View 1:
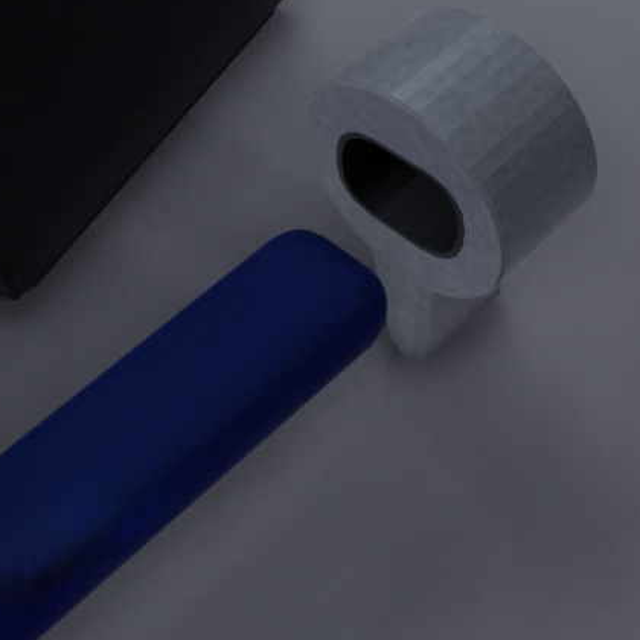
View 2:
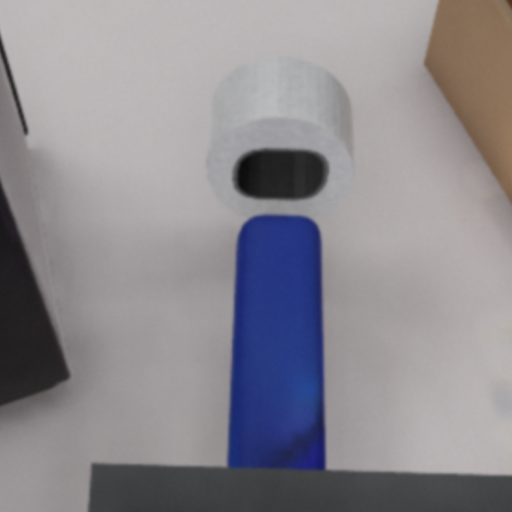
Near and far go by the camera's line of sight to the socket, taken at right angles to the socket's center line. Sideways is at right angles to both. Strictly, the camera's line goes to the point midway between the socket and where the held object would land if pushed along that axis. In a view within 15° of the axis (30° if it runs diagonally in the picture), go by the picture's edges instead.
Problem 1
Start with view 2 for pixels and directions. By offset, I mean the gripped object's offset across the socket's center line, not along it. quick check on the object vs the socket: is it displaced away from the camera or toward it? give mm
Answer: away from the camera, 6.4 mm

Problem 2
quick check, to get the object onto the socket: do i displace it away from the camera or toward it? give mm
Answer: toward the camera, 6.4 mm

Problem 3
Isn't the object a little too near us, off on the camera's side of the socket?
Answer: No
